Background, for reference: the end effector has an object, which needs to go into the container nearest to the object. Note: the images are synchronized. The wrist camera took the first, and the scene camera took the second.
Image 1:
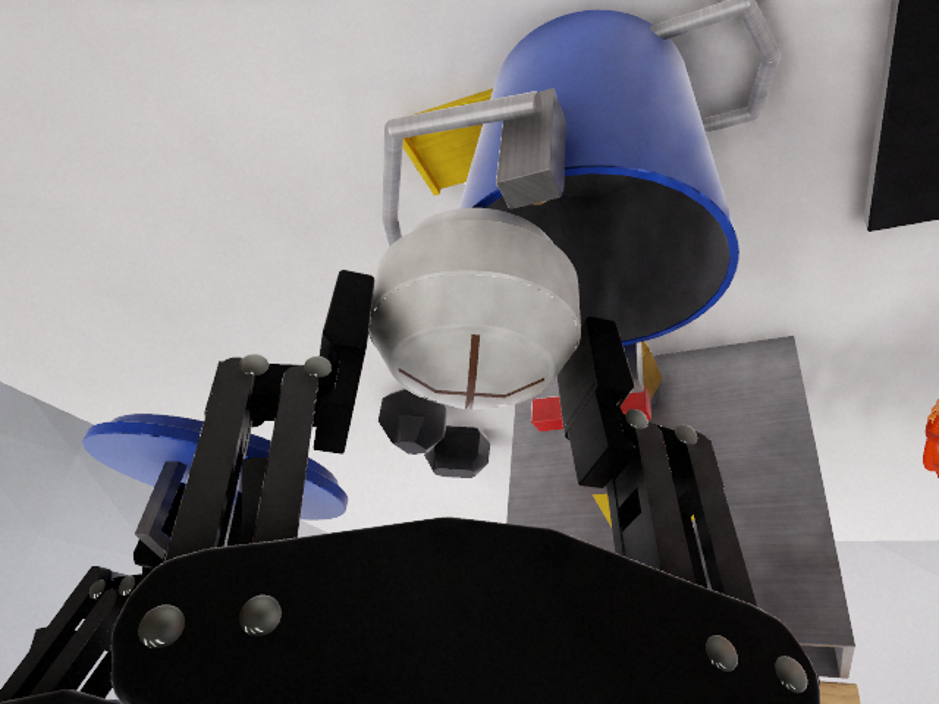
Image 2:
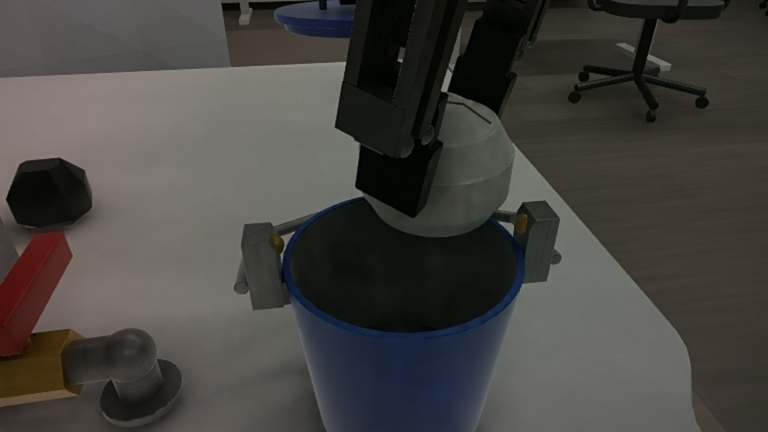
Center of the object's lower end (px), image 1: [477, 262]
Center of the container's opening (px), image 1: [585, 275]
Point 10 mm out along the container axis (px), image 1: [585, 310]
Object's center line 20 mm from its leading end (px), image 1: [473, 335]
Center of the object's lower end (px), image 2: [432, 203]
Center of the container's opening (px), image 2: [402, 251]
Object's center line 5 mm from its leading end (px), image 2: [433, 189]
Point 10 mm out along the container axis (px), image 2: [403, 221]
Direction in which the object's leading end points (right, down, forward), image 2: [0.00, 0.81, 0.58]
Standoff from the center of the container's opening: 1 mm
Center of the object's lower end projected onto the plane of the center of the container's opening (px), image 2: [432, 207]
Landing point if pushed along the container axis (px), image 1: [478, 258]
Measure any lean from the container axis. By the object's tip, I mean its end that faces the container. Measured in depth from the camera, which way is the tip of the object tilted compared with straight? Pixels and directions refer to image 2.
Away from the camera
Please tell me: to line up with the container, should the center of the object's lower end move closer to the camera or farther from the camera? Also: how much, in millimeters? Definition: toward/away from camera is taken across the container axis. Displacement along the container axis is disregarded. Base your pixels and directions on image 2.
24 mm closer
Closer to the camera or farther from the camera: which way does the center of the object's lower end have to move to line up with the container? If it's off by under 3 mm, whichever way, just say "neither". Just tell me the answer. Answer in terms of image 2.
Closer
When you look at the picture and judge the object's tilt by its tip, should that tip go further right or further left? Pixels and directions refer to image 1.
The tip should go further right.
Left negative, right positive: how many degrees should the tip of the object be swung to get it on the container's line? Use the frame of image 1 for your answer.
3°
